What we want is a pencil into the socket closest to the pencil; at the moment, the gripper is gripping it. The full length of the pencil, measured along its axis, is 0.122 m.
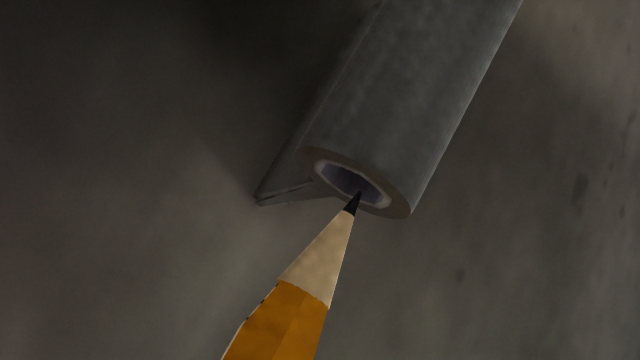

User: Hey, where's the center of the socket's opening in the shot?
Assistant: (351, 184)
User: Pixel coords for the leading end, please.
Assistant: (360, 191)
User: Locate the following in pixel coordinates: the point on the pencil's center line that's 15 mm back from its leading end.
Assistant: (280, 334)
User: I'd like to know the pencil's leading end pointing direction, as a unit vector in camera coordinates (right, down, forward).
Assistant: [0.48, -0.83, 0.29]
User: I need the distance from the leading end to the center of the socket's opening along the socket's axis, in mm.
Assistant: 1 mm
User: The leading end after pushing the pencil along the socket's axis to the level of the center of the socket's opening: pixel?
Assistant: (365, 183)
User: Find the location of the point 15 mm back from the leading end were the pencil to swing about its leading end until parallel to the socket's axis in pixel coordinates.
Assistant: (281, 335)
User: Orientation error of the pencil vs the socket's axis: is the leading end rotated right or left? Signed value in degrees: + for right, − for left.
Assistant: 0.2
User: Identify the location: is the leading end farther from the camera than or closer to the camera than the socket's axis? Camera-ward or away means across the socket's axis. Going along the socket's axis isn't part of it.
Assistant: closer
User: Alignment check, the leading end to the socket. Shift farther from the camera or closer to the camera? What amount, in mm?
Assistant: farther, 2 mm
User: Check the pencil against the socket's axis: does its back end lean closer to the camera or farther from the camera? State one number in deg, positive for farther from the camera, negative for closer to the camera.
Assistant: 0.3
